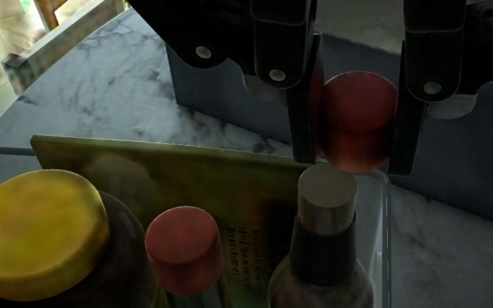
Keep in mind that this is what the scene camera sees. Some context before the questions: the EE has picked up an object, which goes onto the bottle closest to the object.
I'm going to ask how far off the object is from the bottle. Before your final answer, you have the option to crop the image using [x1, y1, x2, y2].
[200, 40, 460, 300]
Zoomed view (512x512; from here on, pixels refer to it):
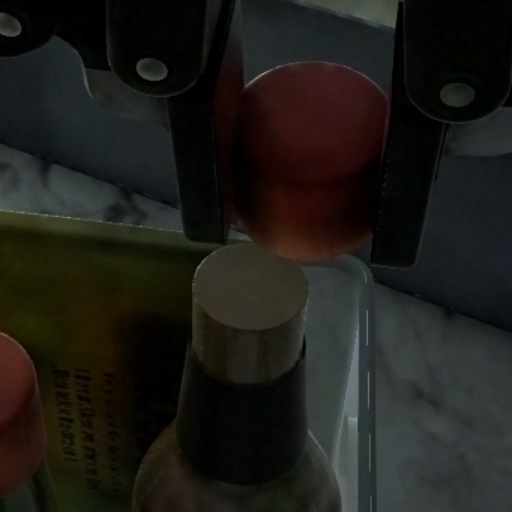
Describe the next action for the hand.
Swing the object's top 8.7° further from the camera, pivoting on its leading end. Move the object 0.9 cm to the left and 0.4 cm further from the camera. Then slide it straight on.
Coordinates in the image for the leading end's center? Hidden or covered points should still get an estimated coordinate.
(308, 196)
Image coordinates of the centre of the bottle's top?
(250, 284)
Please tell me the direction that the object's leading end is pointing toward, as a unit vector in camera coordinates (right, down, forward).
[0.11, 0.57, 0.82]
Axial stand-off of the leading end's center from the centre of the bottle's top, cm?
2.8 cm
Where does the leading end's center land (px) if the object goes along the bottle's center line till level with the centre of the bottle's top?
(297, 306)
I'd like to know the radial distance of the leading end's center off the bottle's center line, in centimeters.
1.0 cm
